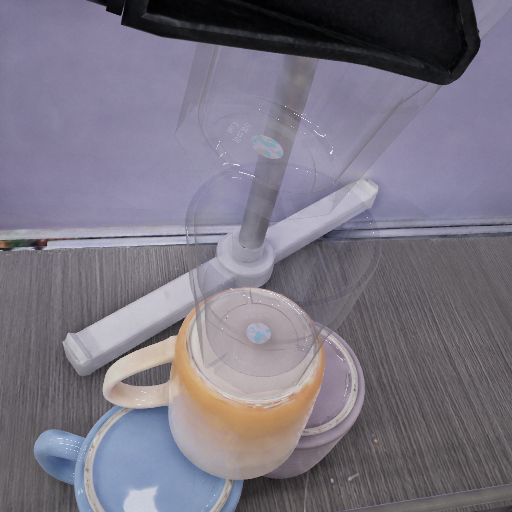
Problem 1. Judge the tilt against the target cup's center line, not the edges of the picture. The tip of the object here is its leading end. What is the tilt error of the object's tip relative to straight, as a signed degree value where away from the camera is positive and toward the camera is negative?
-5°

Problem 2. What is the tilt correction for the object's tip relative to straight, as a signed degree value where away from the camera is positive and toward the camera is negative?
+5°

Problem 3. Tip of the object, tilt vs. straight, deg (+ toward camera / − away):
5°

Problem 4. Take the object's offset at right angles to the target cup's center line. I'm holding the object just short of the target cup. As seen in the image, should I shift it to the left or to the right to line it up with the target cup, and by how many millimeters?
To the right, 15 mm

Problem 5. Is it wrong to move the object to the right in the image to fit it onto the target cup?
No

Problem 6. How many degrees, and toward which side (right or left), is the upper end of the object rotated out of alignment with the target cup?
14° to the right

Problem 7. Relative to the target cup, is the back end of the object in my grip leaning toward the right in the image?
Yes

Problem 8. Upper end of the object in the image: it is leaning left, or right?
right
